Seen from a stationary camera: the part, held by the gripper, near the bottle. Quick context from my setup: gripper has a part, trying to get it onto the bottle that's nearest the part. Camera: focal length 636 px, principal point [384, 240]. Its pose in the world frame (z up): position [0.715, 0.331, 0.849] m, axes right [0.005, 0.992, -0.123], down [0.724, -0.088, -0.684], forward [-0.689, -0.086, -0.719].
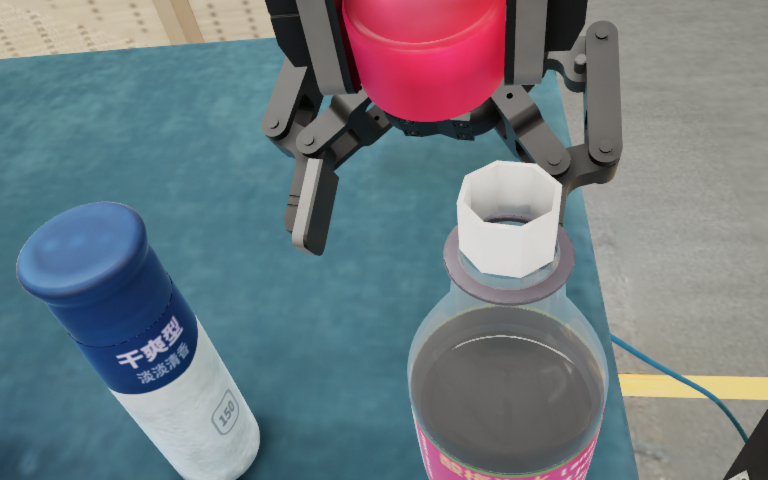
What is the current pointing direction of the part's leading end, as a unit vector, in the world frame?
[-0.29, 0.03, -0.96]
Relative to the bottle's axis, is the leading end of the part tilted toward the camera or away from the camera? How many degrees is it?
away, 17°
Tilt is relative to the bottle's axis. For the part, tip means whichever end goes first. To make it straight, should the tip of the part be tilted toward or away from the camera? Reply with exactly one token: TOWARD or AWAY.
TOWARD
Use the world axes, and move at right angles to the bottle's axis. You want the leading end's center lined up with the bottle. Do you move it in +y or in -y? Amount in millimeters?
+y, 15.3 mm
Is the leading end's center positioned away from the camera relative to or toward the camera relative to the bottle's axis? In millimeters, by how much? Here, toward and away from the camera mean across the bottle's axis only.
away, 4.2 mm
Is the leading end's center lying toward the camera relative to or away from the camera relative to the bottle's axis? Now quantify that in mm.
away, 4.2 mm
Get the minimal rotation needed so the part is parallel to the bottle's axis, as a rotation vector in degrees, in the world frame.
[-2, -17, 0]
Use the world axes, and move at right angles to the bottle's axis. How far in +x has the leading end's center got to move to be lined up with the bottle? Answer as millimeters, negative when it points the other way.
+5.5
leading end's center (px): [432, 61]
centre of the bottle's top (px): [509, 193]
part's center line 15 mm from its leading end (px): [425, 4]
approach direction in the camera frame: [0.12, 0.68, 0.72]
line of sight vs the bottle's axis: 47°
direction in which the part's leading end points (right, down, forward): [0.15, 0.44, 0.89]
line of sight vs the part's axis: 42°
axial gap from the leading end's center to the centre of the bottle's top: 33.2 mm
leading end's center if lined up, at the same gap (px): [512, 67]
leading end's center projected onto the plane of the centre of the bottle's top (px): [441, 184]
